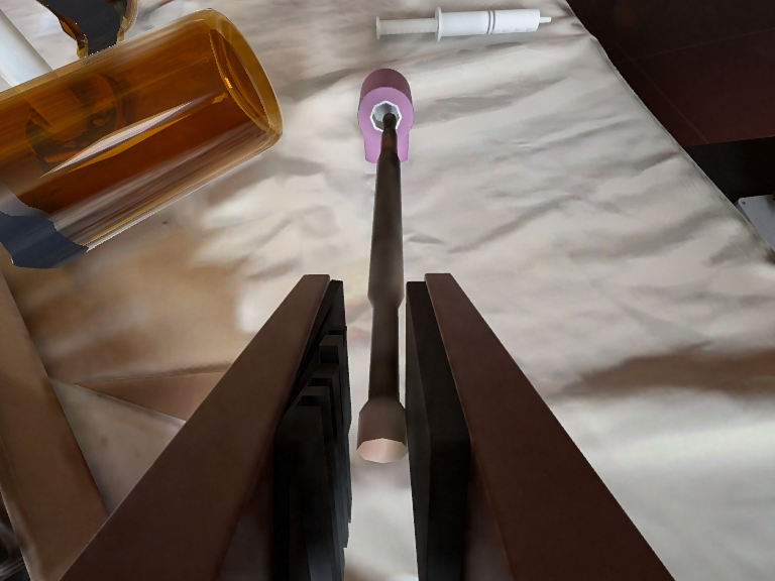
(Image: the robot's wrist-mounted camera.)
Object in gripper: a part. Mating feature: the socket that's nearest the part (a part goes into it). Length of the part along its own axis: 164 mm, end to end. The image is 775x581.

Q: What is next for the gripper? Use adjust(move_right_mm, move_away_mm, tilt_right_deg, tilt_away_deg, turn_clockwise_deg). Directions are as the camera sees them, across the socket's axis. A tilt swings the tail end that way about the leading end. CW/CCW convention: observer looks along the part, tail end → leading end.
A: adjust(-1.8, 0.0, 1, 1, 0)

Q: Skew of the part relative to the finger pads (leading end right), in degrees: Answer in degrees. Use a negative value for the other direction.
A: 1.4

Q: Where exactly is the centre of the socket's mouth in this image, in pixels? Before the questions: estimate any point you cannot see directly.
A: [385, 117]

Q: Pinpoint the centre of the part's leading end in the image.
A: [389, 119]

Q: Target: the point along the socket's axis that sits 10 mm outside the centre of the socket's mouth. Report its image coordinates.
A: [385, 125]

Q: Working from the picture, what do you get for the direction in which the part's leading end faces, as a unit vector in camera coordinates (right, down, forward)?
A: [0.01, -0.67, 0.74]

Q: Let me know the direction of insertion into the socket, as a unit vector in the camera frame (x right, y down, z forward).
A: [-0.01, -0.68, 0.73]

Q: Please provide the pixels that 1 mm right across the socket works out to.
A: 2.1

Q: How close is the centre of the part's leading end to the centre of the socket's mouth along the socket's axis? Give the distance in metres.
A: 0.003 m

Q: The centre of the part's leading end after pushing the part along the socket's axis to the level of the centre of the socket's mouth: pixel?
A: [389, 117]

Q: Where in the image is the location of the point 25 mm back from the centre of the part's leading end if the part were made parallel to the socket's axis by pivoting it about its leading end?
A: [390, 140]
